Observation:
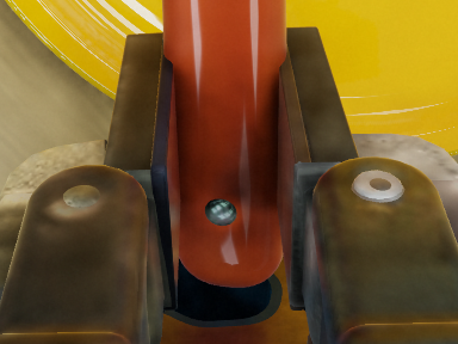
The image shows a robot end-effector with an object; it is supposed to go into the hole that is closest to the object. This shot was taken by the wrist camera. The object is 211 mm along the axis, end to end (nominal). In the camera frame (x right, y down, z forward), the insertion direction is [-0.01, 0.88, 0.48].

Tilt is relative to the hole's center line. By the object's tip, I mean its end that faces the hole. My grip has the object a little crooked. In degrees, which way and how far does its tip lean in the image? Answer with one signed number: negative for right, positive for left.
-4.4°
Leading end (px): (231, 278)
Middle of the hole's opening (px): (209, 286)
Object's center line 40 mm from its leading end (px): (223, 43)
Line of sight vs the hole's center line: 50.9°
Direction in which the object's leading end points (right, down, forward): [0.06, 0.88, 0.47]
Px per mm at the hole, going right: 6.2
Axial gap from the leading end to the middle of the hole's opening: 1.7 mm
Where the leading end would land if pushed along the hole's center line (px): (230, 286)
